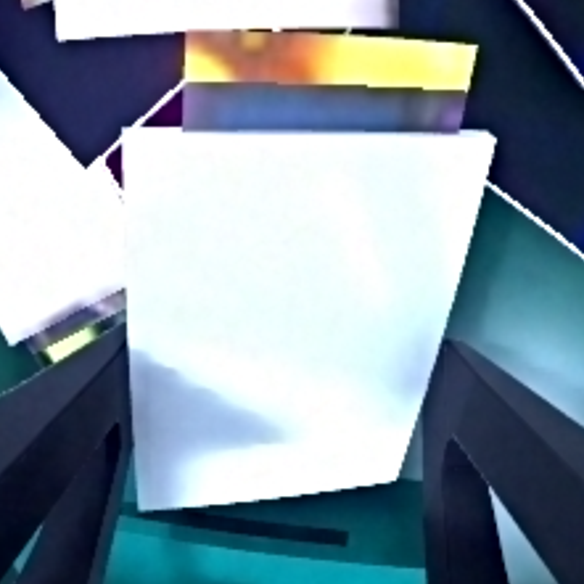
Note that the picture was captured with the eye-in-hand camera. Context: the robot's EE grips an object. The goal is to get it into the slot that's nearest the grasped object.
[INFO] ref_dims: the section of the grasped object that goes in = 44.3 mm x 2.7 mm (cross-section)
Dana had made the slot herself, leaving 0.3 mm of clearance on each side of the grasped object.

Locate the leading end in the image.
(270, 492)
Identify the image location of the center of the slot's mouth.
(222, 523)
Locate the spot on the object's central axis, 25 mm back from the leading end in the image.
(288, 384)
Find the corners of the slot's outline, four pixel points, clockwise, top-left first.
(107, 498), (348, 530), (346, 546), (101, 511)
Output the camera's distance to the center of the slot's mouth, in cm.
12.6 cm
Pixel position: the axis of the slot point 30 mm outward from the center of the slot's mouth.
(208, 406)
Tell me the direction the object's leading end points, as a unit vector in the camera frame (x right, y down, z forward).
[-0.09, 0.83, 0.55]
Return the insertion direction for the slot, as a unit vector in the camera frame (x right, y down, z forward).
[0.03, 0.83, 0.55]
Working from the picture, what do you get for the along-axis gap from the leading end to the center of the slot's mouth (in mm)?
10.6
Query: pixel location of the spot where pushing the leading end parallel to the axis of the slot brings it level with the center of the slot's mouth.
(271, 528)
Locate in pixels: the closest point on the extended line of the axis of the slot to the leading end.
(217, 487)
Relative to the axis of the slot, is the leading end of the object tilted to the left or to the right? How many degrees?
7° left
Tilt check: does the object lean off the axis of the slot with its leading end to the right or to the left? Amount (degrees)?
7° left
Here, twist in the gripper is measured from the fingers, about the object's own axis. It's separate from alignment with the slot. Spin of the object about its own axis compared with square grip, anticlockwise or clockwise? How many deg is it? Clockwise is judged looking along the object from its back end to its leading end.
16° anticlockwise
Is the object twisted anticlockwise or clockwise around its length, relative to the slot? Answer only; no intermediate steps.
Anticlockwise
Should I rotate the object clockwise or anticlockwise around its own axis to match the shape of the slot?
Clockwise
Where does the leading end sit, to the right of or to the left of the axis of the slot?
Right
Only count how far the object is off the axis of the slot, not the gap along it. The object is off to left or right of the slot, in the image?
Right
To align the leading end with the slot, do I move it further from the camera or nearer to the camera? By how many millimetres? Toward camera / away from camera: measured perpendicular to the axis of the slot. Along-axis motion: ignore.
1.9 mm further
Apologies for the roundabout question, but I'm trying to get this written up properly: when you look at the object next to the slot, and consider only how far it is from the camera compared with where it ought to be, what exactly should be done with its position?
Move it farther from the camera
